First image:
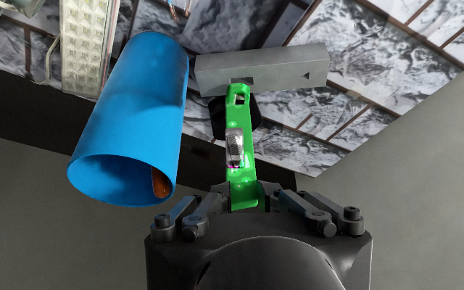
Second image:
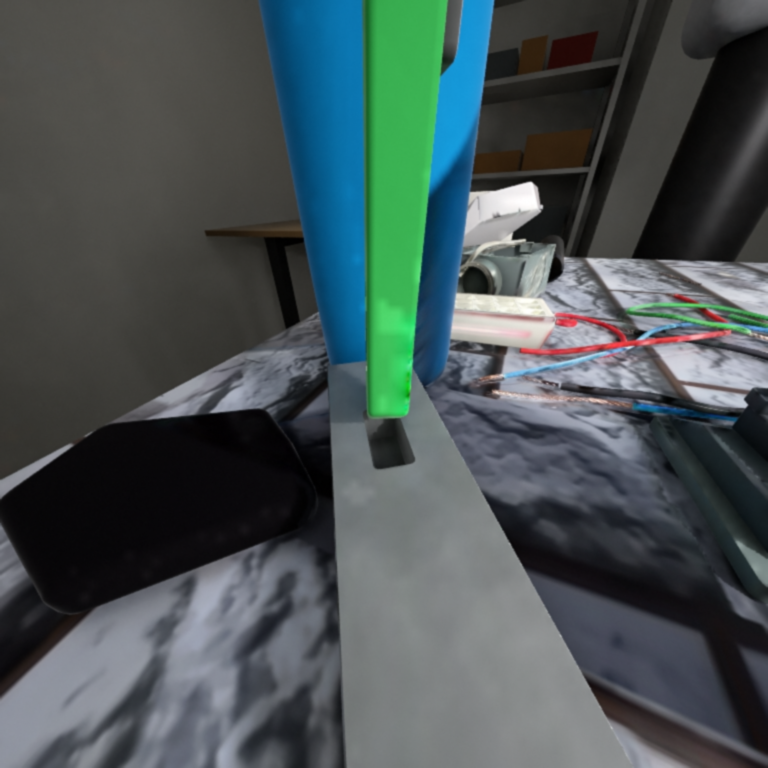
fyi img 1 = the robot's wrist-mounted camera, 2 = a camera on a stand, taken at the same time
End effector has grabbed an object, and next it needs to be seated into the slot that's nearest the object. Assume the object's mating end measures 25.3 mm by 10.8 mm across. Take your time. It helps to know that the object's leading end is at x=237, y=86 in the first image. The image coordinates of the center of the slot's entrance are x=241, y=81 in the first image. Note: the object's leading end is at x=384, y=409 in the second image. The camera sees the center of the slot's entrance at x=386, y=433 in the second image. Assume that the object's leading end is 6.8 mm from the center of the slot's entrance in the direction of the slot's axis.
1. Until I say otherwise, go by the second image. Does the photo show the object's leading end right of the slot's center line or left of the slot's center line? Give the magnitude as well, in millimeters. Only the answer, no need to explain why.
left, 0.4 mm

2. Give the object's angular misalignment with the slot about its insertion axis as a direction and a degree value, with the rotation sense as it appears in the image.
clockwise 6 deg

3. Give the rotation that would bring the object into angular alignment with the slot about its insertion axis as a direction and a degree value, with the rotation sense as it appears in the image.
anticlockwise 6 deg

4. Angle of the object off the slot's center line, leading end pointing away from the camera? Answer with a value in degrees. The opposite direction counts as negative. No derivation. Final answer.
0

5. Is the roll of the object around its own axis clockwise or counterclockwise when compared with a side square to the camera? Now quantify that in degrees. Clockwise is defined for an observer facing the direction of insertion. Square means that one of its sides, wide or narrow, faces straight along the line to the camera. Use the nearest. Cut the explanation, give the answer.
counterclockwise, 6°

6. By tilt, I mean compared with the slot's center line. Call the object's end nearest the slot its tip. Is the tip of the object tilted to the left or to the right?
The tip is tilted to the left.

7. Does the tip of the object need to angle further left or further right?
Further right

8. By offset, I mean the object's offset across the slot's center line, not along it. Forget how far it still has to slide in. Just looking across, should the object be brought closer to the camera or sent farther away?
closer

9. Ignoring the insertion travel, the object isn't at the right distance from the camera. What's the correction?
Bring it closer to the camera.

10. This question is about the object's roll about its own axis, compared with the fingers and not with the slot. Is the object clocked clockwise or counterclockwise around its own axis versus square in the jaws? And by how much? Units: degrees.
0°
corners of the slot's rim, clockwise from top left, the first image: x=228, y=78, x=252, y=76, x=253, y=85, x=230, y=87
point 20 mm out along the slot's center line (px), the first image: x=241, y=94
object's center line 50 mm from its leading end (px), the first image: x=238, y=117
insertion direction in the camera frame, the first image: [0.01, -0.78, 0.62]
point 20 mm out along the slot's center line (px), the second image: x=384, y=379
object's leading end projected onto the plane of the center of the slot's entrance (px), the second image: x=384, y=425
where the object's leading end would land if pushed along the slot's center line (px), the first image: x=237, y=82
